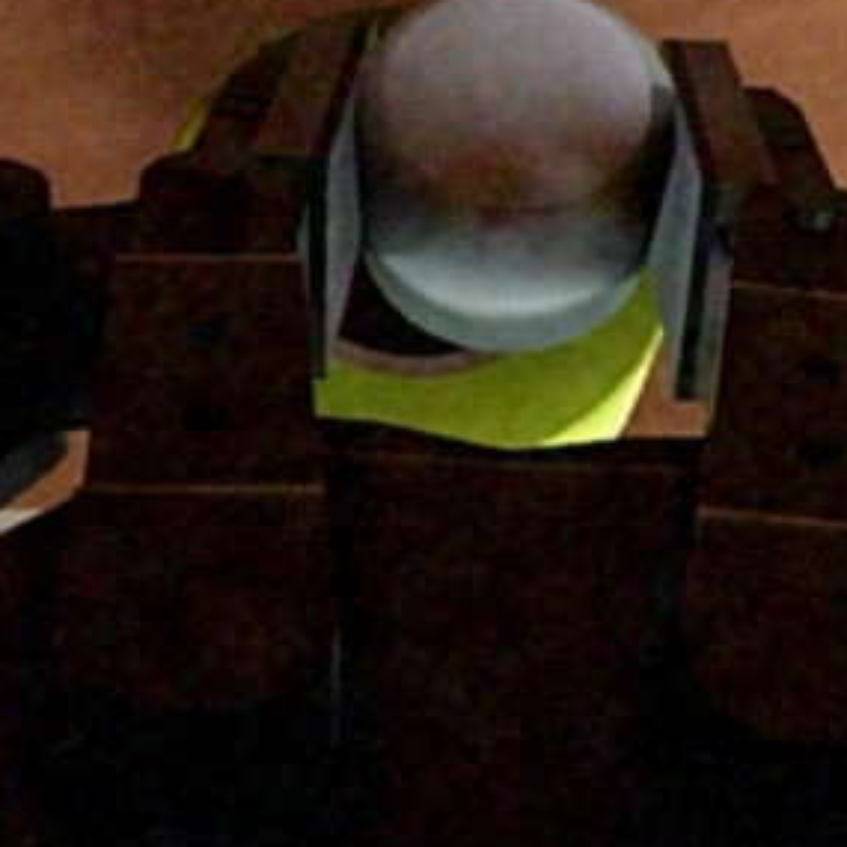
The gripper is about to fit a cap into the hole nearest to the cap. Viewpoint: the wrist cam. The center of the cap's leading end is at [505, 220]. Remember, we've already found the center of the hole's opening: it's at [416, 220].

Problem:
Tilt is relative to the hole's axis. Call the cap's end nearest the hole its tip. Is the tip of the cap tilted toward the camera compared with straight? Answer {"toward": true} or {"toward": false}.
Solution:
{"toward": true}
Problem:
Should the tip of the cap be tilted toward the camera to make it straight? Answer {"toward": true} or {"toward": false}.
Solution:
{"toward": false}
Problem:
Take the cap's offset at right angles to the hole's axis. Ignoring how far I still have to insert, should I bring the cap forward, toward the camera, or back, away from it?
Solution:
I should bring it back.
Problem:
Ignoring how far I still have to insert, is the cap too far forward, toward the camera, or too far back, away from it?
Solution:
It's too far forward.
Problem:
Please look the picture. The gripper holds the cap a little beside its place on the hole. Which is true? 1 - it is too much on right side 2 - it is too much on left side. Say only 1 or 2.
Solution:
1
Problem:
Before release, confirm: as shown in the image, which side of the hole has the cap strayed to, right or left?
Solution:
Right
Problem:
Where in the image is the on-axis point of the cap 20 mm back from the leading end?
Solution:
[515, 115]
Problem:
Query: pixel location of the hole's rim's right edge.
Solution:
[563, 228]
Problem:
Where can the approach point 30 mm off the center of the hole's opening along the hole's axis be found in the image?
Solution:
[416, 81]
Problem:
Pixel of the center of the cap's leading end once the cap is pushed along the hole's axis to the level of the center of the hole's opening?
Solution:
[504, 235]
